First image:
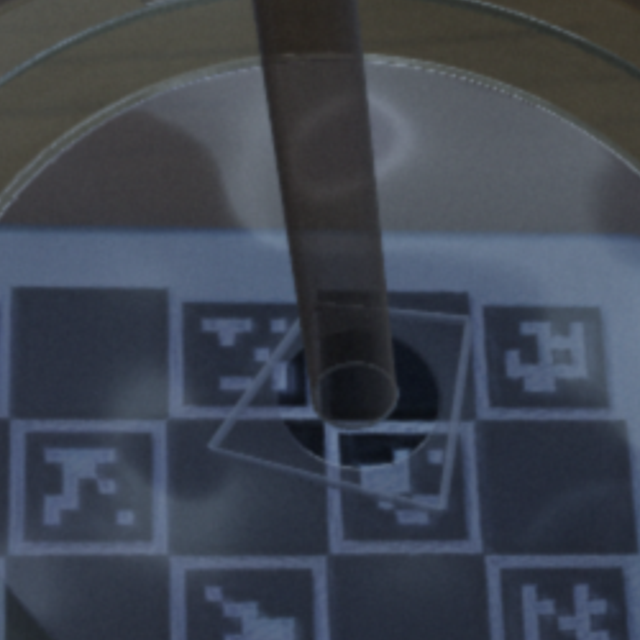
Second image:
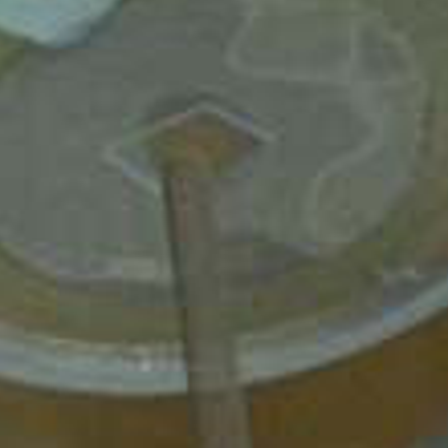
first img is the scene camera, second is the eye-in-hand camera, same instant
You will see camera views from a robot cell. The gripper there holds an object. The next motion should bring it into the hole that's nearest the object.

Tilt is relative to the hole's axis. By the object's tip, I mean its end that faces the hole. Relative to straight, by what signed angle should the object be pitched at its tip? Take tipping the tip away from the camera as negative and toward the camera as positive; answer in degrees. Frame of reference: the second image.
+10°
